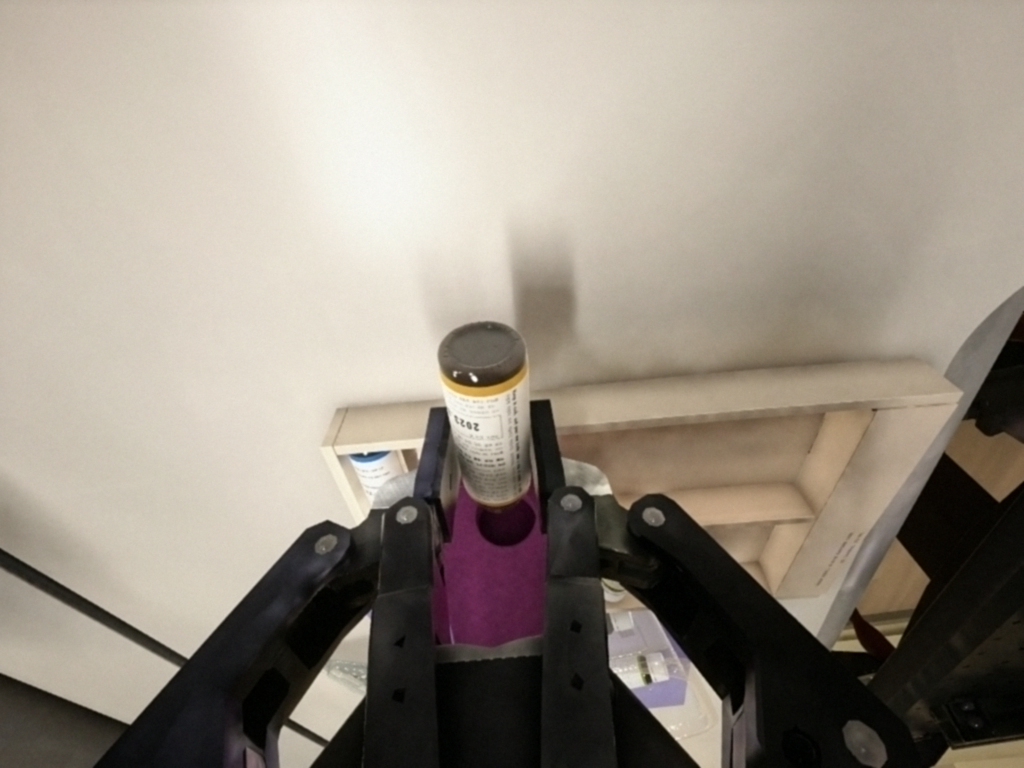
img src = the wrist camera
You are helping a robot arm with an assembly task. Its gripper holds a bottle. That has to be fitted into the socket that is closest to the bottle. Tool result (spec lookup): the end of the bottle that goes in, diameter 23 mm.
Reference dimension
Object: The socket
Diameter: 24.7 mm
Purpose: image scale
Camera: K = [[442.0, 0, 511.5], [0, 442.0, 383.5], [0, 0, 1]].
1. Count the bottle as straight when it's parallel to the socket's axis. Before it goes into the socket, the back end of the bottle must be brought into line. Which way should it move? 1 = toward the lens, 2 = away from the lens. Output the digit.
1

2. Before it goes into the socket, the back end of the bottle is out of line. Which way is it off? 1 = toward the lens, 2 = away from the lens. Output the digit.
2

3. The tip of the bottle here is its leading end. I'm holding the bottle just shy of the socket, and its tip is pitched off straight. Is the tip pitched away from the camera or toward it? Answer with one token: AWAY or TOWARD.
TOWARD

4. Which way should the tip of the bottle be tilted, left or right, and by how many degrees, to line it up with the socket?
Right, 4 degrees

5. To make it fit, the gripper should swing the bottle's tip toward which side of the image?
Right
